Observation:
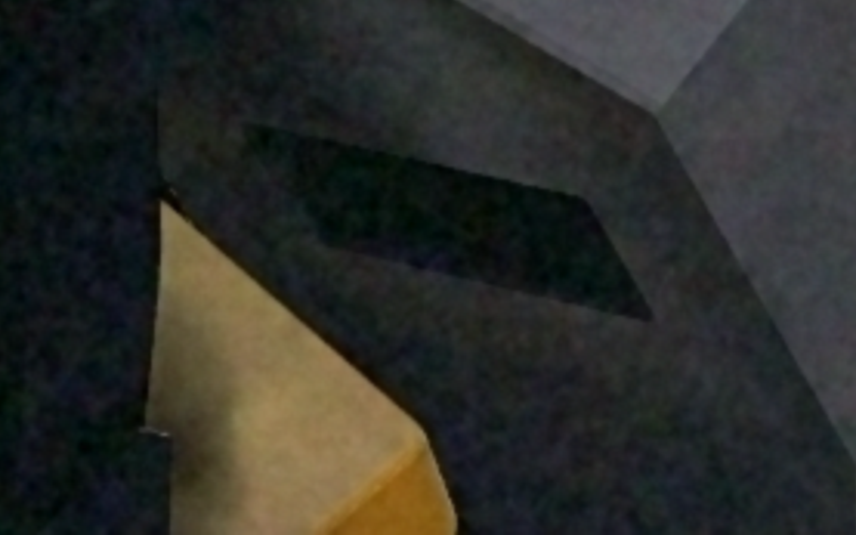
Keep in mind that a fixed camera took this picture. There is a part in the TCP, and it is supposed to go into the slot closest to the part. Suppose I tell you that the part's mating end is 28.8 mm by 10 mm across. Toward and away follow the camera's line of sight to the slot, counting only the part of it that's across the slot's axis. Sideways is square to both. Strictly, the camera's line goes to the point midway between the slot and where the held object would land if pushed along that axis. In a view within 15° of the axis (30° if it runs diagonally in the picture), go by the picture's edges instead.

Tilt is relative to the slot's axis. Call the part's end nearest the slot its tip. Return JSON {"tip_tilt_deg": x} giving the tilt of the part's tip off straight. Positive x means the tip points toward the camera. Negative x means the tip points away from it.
{"tip_tilt_deg": 10}
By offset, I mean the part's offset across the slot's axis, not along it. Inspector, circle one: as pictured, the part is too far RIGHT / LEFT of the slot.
Left
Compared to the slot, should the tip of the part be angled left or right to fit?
Left.
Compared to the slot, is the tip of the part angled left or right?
Right.
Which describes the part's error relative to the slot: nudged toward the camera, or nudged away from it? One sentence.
It's nudged toward the camera.
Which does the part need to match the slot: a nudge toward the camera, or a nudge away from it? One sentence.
It needs a nudge away from the camera.
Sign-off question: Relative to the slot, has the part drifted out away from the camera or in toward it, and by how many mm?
In toward the camera, 1.4 mm
